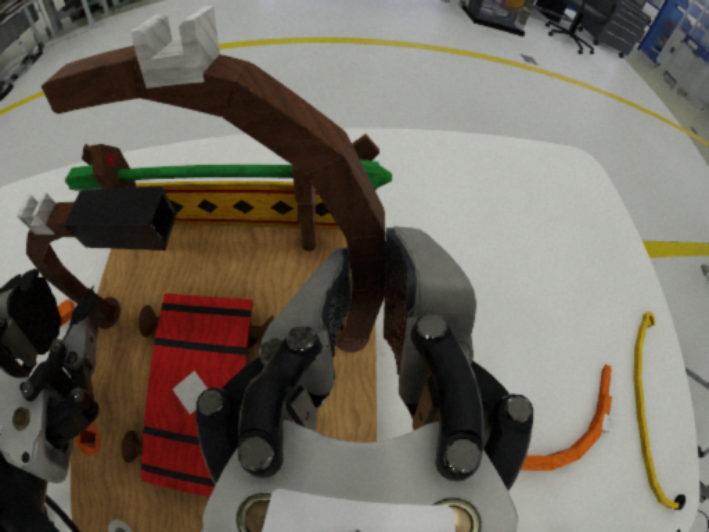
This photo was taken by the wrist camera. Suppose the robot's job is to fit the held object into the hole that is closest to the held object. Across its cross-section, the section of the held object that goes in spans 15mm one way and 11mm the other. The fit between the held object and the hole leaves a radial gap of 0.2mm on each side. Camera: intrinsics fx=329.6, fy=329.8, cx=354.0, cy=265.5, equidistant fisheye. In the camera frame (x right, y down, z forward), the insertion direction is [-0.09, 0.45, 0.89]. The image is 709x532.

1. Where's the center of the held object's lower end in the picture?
[355, 332]
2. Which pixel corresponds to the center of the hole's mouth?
[350, 333]
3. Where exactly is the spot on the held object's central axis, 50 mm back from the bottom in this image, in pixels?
[365, 295]
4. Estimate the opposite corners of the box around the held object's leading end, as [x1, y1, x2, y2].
[344, 324, 366, 340]
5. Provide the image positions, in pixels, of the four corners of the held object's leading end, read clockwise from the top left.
[344, 324], [366, 325], [366, 340], [344, 339]
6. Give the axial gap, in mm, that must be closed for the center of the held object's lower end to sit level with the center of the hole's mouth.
Unclear from this far: probably 12 to 36 mm. A closer look would settle it.
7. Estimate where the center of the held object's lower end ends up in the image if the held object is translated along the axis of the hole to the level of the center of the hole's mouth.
[351, 344]
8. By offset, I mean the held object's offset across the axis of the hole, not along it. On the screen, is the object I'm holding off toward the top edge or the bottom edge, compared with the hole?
bottom
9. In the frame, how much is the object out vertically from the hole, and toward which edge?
8.0 mm, toward the bottom edge
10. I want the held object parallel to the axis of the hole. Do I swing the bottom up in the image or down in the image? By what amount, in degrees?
up, 4.8 degrees
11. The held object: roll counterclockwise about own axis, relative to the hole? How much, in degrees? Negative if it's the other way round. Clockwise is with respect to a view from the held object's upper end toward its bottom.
-1.1
